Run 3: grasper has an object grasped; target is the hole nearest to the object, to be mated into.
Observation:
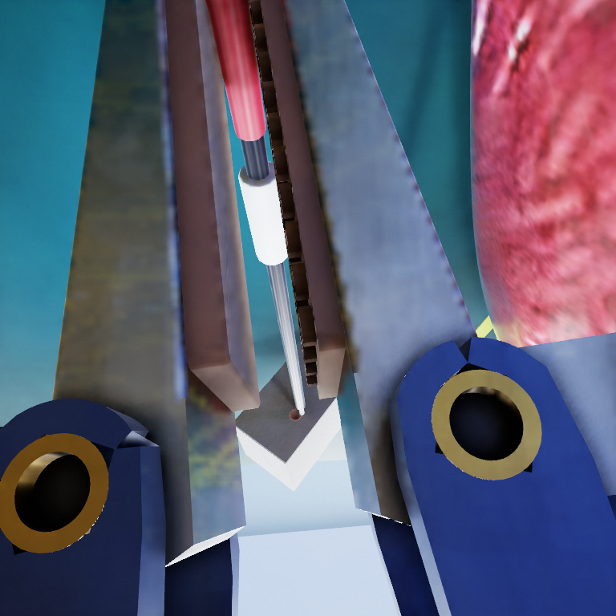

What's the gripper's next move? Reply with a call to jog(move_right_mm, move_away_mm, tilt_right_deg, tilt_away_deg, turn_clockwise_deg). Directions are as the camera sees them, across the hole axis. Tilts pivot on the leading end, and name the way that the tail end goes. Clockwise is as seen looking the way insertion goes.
jog(-3.0, 0.2, 0, 8, 0)
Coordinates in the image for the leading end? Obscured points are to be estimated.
(301, 412)
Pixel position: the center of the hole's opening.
(295, 414)
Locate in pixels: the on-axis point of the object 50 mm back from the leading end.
(294, 369)
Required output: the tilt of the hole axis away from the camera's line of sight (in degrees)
25°
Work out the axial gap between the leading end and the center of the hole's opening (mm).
1 mm
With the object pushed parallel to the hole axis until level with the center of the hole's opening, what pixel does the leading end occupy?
(302, 413)
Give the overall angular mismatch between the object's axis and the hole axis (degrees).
8°
